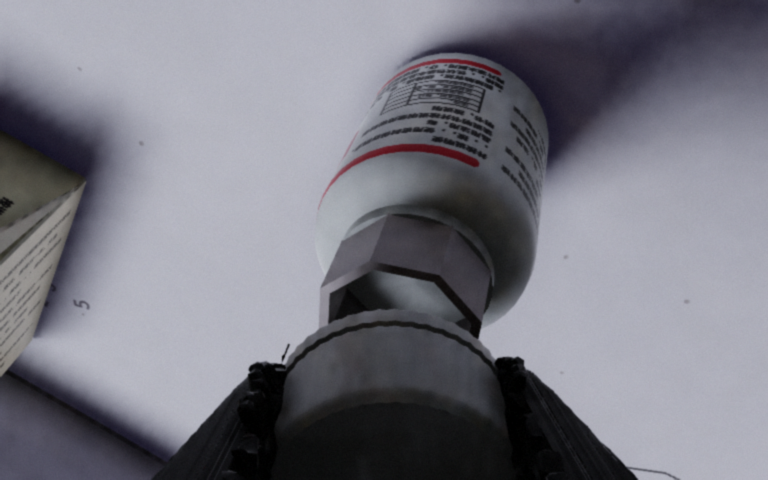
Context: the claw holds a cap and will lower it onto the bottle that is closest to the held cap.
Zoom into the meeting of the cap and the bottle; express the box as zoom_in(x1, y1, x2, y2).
zoom_in(130, 110, 500, 480)
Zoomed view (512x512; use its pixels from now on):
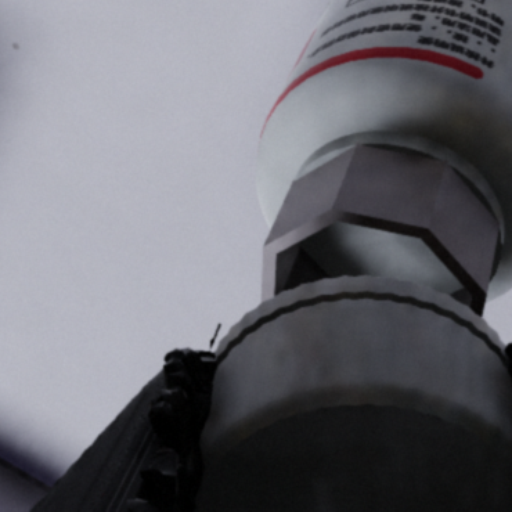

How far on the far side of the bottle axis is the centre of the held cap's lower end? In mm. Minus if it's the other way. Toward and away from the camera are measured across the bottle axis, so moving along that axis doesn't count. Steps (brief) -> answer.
Leading end at (361, 401), bottle at (369, 304)
Gap along the axis ≈ 11.2 mm
Pushed straight on, it lands at (384, 319)
Its miss has a component of 10.3 px further from the camera
Scale that way ≈ 7.0 px/mm
Offset = 10.3 / 7.0 = 1.5 mm
Answer: +1.5

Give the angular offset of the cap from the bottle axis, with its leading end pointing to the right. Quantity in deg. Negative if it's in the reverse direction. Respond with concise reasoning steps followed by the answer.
Leading end at (361, 401)
10 mm back along its center line: (362, 481)
If it were straight, that would be at (336, 487)
The difference has a component of 22.4 px to the right
At about 11.6 px/mm, that's 22.4 / 11.6 = 1.9 mm
Its rear end leans asin(1.9 / 10) = 11° that way, so its leading end points to the left
Answer: -11

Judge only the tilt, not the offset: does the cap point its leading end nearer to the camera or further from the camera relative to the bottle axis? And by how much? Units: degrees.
9° further
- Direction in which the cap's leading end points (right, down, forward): [0.00, -0.51, 0.86]
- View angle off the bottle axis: 44°
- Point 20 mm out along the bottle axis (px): (321, 458)
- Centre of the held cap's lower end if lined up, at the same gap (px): (344, 385)
